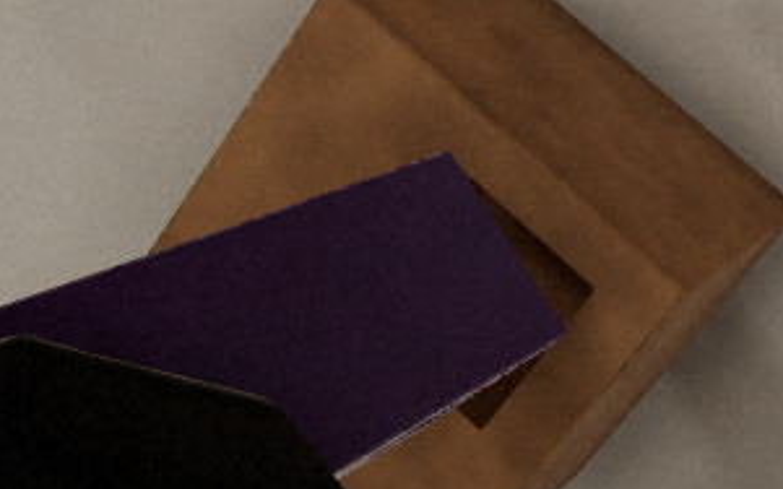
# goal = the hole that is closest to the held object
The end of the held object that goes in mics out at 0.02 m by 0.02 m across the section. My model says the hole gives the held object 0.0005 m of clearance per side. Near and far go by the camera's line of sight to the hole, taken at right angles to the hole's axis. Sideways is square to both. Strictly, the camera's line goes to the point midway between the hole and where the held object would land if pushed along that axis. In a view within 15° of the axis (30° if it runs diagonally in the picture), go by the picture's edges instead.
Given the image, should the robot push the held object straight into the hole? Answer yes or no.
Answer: No. Roll the held object 15.9° anticlockwise, as seen from its back end. Move the held object 1 mm toward the bottom of the picture and 7 mm further from the camera. Then slide it straight in.

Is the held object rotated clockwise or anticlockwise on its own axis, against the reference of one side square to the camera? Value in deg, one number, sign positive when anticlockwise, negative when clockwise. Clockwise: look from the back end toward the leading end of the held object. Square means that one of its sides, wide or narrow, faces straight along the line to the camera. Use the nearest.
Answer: 7.7
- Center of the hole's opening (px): (461, 292)
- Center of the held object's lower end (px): (438, 290)
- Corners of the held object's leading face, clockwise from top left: (314, 255), (456, 151), (571, 327), (420, 425)
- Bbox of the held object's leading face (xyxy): [314, 151, 571, 425]
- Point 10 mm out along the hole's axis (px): (418, 316)
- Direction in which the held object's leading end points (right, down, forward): [0.51, -0.11, 0.85]
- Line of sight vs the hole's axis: 29.2°
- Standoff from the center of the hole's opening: 17 mm
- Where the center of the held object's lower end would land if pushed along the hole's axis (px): (510, 250)
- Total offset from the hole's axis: 7 mm
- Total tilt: 1.6°
